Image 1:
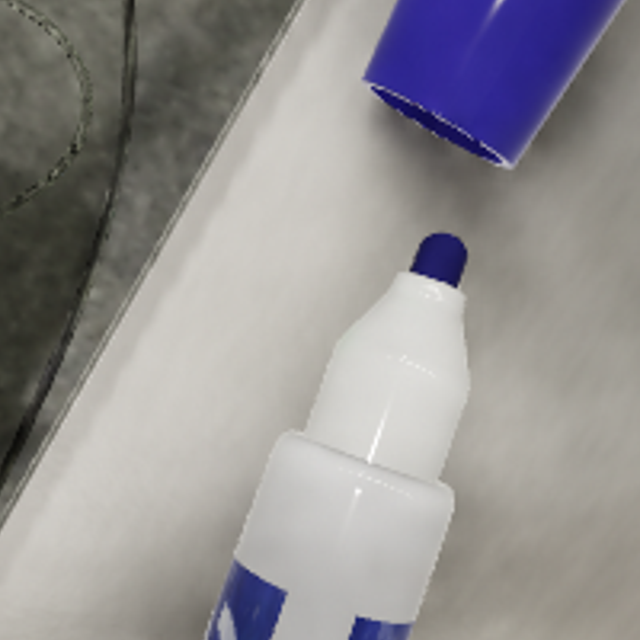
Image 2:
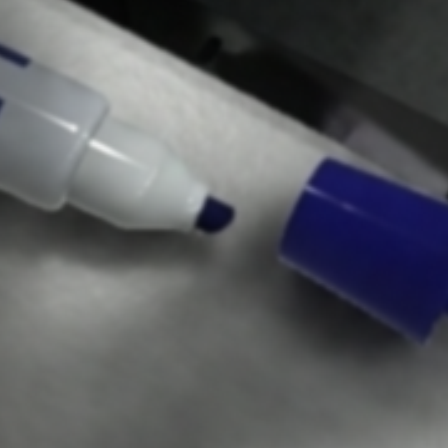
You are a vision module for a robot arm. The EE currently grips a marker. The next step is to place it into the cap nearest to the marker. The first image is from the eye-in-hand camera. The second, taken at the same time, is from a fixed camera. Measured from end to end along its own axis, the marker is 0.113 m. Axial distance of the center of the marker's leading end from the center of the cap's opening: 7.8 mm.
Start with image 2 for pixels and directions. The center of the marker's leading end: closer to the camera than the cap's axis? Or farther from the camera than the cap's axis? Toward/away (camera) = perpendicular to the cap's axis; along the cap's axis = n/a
closer
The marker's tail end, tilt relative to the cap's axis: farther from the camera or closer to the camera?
closer
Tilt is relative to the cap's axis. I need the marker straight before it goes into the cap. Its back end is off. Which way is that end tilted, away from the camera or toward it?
Toward the camera.
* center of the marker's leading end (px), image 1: [449, 235]
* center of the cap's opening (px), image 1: [436, 126]
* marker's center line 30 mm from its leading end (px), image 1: [339, 546]
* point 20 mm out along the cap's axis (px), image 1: [328, 322]
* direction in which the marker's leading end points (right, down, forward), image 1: [0.34, -0.94, 0.07]
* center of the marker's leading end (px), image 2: [232, 221]
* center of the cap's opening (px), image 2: [303, 207]
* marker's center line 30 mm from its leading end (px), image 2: [30, 125]
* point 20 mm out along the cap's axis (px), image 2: [176, 145]
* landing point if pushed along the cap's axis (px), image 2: [282, 246]
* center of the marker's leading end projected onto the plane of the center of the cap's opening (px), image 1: [492, 160]
